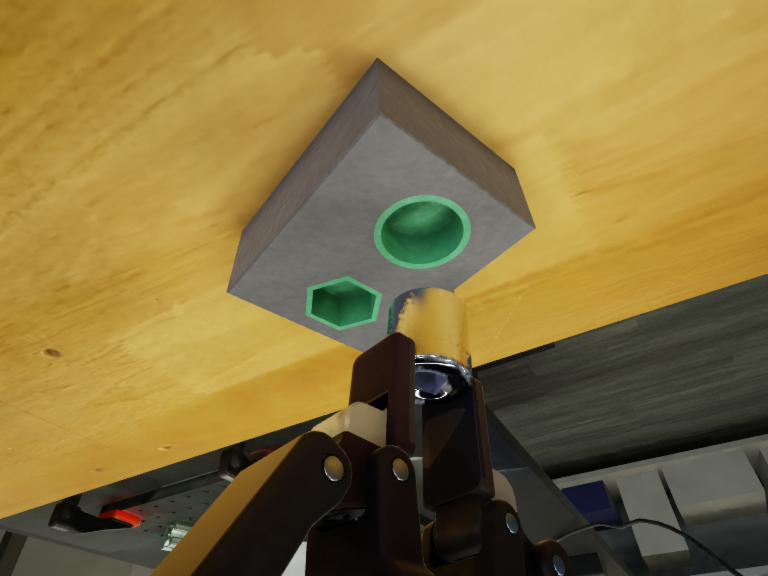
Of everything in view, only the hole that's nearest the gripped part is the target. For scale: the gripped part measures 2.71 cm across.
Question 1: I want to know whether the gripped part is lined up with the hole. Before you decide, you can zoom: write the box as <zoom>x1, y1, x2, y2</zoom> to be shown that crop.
<zoom>270, 150, 540, 420</zoom>
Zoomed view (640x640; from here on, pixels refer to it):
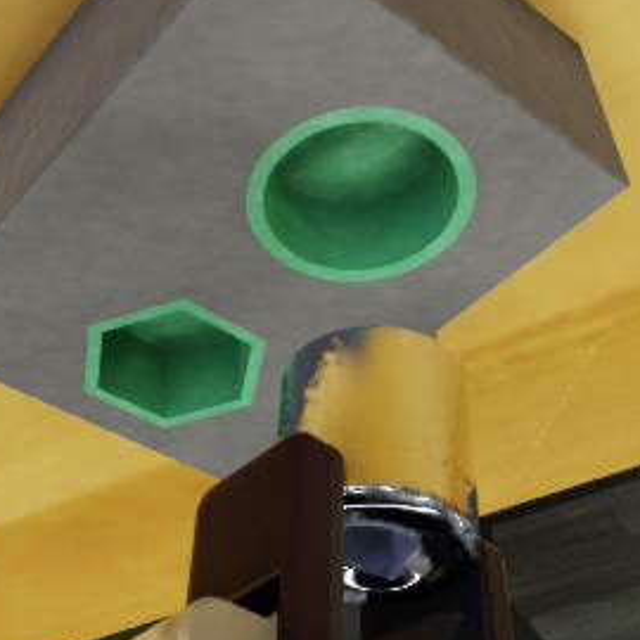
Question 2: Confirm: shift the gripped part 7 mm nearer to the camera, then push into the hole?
Not yet. Tilt the gripped part's back end 5.9 degrees to the right, pivoting on its leading end. Then make that move, and guide it straight in.
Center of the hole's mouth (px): (360, 200)
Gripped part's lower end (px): (376, 388)
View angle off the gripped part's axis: 49.9 degrees
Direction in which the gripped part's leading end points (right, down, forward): [0.08, -0.73, 0.68]
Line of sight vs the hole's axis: 41.5 degrees
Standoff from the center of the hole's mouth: 32 mm
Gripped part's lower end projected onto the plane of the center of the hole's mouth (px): (358, 234)
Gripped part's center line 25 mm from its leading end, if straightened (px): (393, 537)
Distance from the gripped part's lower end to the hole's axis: 7 mm
